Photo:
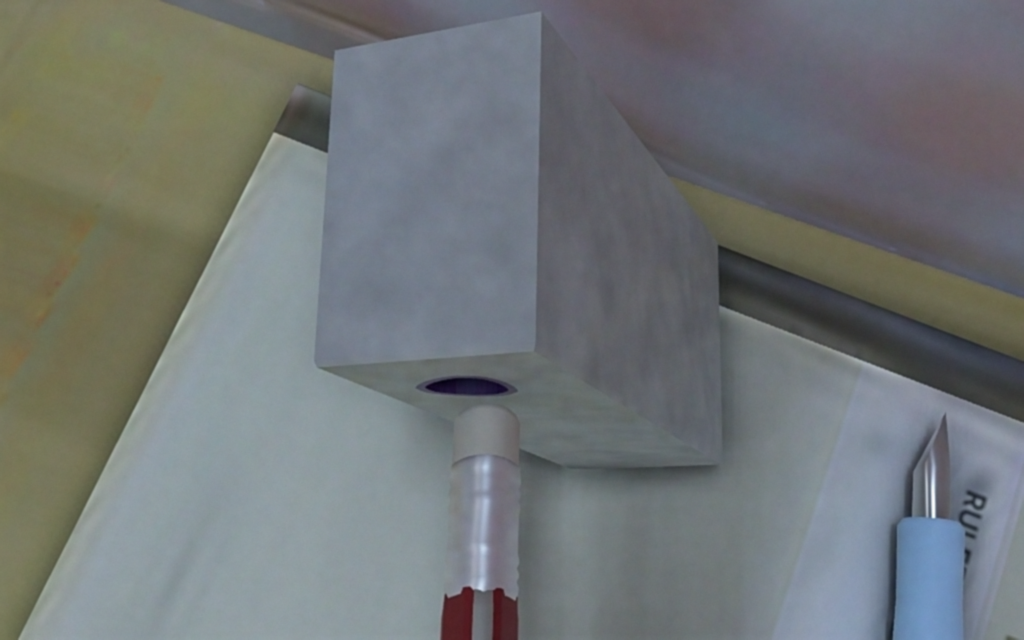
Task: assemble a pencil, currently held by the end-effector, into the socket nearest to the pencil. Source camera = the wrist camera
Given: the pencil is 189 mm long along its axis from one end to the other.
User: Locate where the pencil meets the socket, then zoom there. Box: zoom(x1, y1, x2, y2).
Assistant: zoom(350, 310, 670, 630)
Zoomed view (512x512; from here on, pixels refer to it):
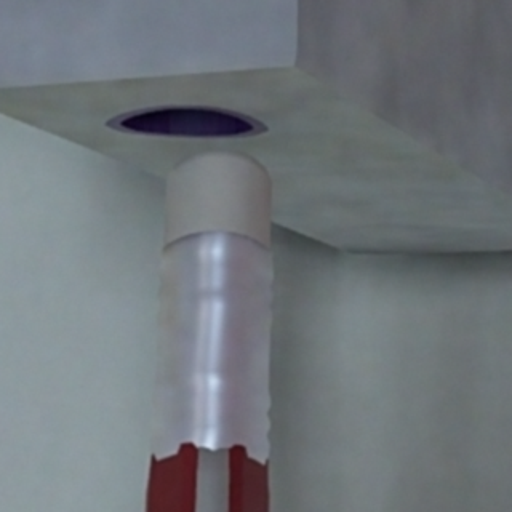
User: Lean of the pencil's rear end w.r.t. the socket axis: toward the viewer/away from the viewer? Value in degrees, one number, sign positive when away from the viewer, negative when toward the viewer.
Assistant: -12
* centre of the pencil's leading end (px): (220, 165)
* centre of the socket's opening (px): (187, 123)
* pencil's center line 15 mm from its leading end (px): (212, 395)
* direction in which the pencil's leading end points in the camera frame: [0.02, -0.89, 0.45]
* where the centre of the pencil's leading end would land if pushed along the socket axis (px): (221, 124)
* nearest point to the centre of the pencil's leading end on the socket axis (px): (186, 164)
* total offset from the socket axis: 0.002 m
